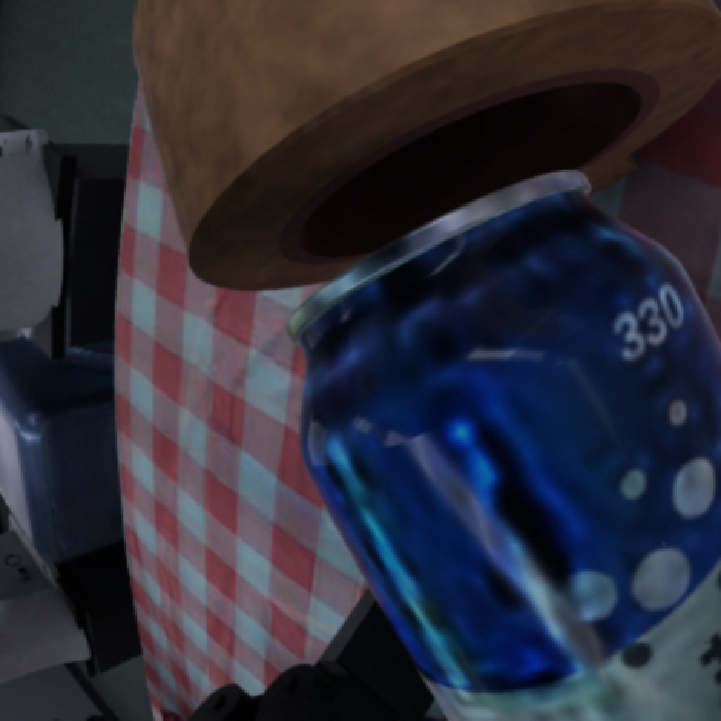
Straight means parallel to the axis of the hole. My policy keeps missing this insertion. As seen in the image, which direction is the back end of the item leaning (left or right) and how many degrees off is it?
Right, 5 degrees
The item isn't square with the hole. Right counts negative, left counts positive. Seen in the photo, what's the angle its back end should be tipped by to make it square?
5°
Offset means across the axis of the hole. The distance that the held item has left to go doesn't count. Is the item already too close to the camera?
Yes
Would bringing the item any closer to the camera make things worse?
Yes
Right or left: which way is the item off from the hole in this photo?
It's off to the left.
